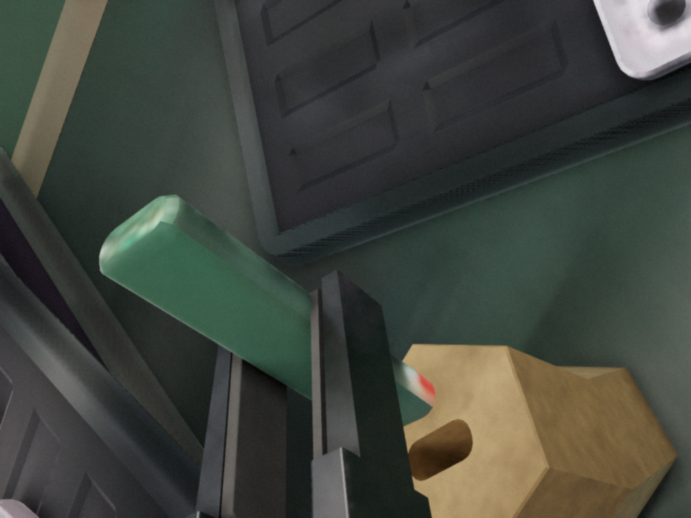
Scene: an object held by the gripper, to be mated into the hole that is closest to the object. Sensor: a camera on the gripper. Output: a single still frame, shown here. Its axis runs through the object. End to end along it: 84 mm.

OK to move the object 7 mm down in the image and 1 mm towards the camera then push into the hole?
Not yet. Swing the object's back end 12.1 degrees down in the image and 2.9 degrees away from the camera, pivoting on its leading end. Then make that move, and push it straight in.
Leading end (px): (402,410)
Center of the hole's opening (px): (439,450)
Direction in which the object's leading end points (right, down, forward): [0.62, 0.51, 0.60]
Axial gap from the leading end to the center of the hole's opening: 16 mm
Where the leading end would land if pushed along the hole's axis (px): (443,422)
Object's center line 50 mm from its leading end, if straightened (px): (236,364)
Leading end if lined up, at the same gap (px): (397,440)
